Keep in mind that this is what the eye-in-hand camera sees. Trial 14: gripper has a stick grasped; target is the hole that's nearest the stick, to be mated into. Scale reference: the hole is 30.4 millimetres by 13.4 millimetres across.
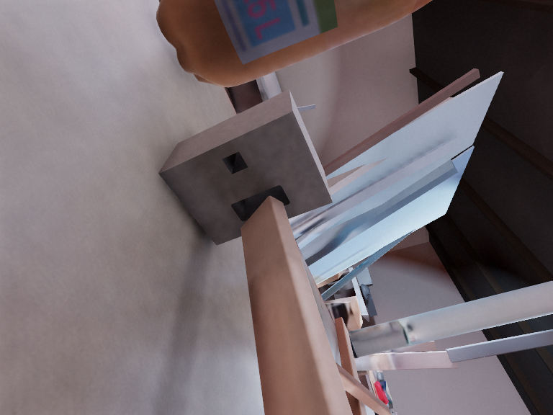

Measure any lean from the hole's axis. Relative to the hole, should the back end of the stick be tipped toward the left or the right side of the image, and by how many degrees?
Toward the left side, 10 degrees

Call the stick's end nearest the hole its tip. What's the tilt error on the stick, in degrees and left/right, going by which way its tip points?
10° left

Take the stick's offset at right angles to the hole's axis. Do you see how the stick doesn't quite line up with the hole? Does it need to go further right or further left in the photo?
It needs to go further left.

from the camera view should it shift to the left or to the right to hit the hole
to the left

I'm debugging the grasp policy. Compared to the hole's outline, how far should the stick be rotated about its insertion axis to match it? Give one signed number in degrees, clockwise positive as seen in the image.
26°

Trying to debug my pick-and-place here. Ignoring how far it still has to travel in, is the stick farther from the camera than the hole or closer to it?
Farther

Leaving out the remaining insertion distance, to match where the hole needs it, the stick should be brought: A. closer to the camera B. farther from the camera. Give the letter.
A

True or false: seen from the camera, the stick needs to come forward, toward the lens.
True
